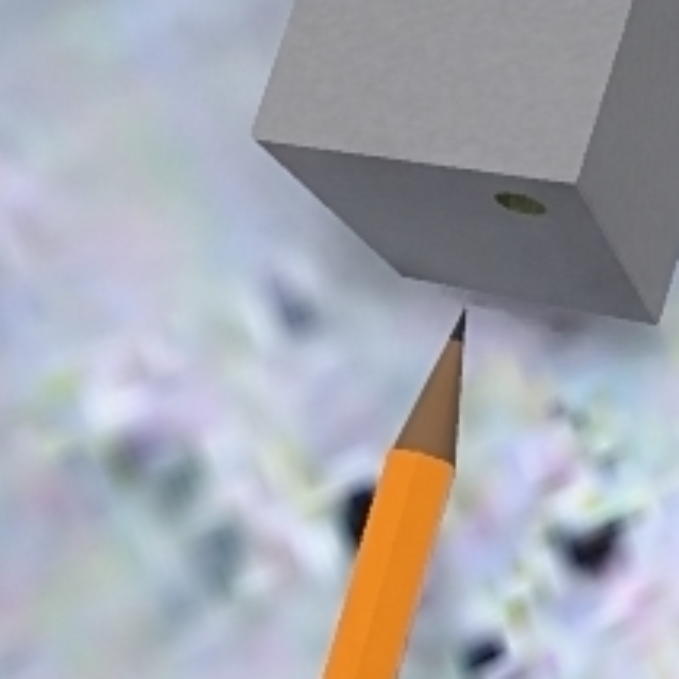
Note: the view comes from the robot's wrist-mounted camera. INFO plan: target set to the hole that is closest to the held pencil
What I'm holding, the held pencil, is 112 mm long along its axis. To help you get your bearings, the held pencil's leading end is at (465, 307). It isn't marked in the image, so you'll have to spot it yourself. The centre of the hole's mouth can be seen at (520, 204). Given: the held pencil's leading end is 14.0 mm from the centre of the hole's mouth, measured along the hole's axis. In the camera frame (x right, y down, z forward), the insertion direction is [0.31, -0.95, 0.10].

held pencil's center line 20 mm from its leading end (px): (414, 488)
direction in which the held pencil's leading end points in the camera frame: [0.28, -0.94, 0.19]
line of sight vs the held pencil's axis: 72 degrees
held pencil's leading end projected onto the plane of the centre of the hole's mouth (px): (504, 184)
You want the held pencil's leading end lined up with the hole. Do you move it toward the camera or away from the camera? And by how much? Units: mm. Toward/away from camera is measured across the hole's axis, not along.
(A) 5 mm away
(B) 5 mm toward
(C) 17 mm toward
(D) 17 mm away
A
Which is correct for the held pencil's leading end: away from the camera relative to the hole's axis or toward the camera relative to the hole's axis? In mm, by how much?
5 mm toward
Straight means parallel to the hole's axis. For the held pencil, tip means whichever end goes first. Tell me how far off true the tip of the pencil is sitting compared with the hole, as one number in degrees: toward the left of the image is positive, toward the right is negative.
2°
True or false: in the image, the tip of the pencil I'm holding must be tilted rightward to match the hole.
True
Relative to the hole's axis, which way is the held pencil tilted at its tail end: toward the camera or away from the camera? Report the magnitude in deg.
5 degrees toward
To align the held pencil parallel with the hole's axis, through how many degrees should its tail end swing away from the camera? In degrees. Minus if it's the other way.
5
